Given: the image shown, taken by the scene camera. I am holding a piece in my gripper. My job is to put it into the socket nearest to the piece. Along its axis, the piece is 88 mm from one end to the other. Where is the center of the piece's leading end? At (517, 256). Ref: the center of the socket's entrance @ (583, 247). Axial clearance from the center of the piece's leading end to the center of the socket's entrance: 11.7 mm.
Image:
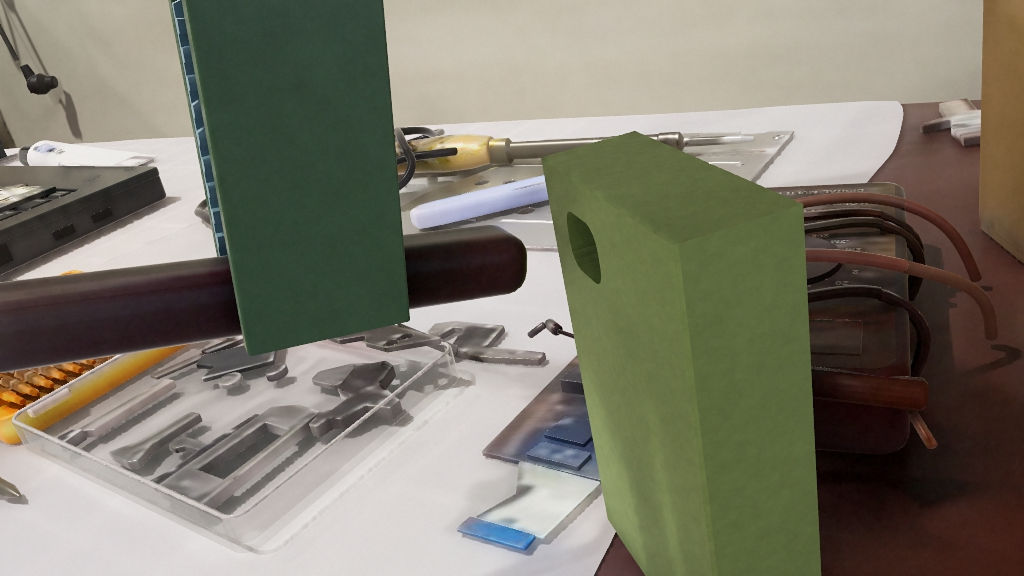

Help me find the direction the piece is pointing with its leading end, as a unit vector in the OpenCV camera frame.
[0.91, -0.14, 0.40]

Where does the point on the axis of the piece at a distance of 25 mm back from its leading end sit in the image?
(378, 275)

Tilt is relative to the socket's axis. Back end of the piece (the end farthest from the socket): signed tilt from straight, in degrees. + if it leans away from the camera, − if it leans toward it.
-12°

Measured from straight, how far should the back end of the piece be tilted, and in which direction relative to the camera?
12°, away from the camera

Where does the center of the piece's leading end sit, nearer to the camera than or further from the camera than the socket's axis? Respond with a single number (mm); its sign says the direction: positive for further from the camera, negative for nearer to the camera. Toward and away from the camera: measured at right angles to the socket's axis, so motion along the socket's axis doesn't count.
+0.7

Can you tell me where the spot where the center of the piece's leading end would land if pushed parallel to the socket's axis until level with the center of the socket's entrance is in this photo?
(579, 237)

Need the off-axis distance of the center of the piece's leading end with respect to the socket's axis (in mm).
2.1
